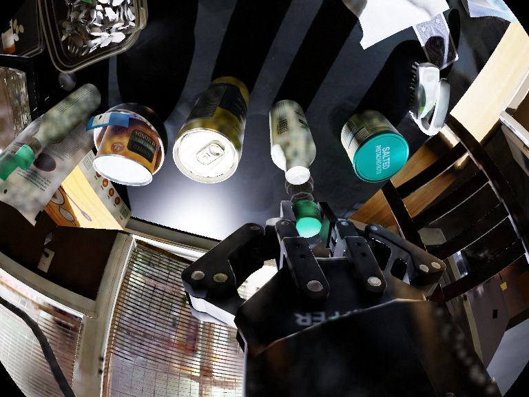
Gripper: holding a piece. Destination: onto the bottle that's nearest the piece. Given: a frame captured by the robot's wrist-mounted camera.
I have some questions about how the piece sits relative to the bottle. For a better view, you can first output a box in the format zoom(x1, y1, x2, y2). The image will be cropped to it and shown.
zoom(250, 160, 350, 260)
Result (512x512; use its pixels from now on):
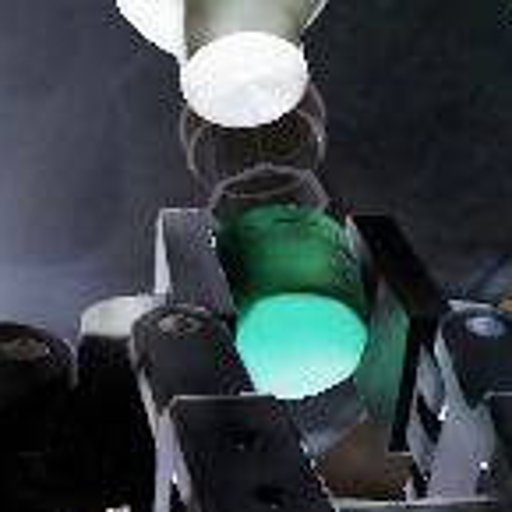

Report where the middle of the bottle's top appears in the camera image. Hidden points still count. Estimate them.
(265, 207)

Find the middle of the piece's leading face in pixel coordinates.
(275, 265)

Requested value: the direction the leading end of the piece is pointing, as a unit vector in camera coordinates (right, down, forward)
[0.02, -0.64, 0.77]

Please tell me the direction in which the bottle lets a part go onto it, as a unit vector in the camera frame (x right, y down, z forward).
[-0.01, -0.74, 0.67]

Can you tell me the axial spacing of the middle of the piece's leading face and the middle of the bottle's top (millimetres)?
10.1 mm

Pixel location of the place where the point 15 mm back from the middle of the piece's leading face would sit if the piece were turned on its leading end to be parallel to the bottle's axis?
(287, 344)

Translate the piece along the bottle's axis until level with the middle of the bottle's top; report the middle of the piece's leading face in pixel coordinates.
(267, 217)

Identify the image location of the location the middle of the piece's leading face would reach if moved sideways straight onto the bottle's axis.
(273, 256)

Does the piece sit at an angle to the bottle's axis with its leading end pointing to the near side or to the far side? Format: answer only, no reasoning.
Far side

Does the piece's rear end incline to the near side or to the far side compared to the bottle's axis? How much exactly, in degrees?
Near side, 8.2°

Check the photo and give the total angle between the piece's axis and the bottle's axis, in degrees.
8.2°
